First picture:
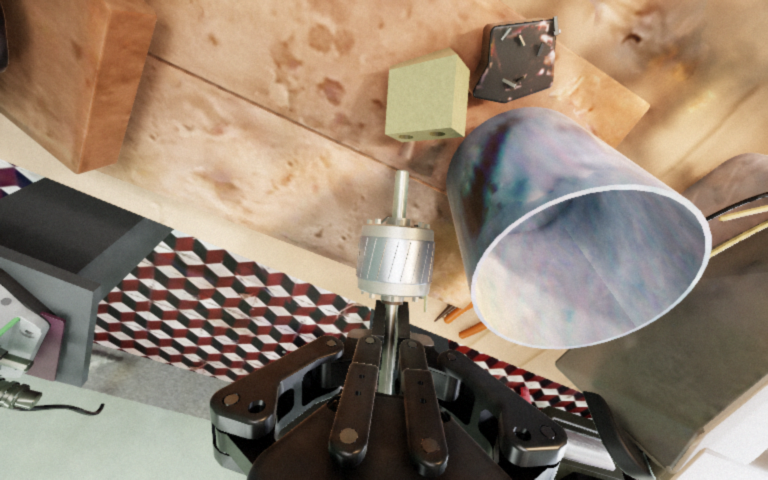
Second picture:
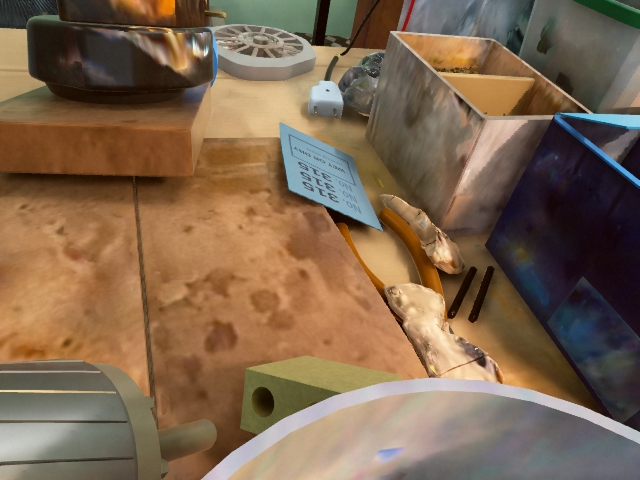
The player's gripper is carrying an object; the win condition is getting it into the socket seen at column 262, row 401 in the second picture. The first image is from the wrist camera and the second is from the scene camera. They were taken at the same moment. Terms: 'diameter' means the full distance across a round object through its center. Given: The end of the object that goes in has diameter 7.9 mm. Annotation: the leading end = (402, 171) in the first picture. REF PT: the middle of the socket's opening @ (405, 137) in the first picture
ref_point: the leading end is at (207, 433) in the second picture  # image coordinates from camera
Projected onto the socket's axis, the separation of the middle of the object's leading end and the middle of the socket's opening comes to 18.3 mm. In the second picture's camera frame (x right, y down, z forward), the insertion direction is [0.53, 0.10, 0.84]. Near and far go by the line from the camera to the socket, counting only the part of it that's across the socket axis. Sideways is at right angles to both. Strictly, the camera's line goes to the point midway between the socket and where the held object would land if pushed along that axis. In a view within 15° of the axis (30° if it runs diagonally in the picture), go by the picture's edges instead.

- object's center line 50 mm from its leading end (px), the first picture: (395, 255)
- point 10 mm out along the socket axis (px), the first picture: (404, 154)
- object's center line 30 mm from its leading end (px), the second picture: (110, 460)
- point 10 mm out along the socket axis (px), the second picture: (240, 408)
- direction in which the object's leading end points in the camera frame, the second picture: [0.51, 0.17, 0.85]
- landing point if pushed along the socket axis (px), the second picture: (251, 418)
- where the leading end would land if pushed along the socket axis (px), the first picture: (404, 140)
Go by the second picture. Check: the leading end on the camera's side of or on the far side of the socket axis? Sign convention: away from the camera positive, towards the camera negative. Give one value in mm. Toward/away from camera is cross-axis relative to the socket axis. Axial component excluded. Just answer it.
6.0
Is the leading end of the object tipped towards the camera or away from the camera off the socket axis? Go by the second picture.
away
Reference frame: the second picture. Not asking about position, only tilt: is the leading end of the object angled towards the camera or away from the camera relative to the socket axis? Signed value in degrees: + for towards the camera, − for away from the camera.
-3
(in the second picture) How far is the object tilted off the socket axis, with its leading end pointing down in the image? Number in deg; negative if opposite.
3
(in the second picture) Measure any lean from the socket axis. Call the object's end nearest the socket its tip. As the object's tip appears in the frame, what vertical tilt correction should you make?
Tip tilted up
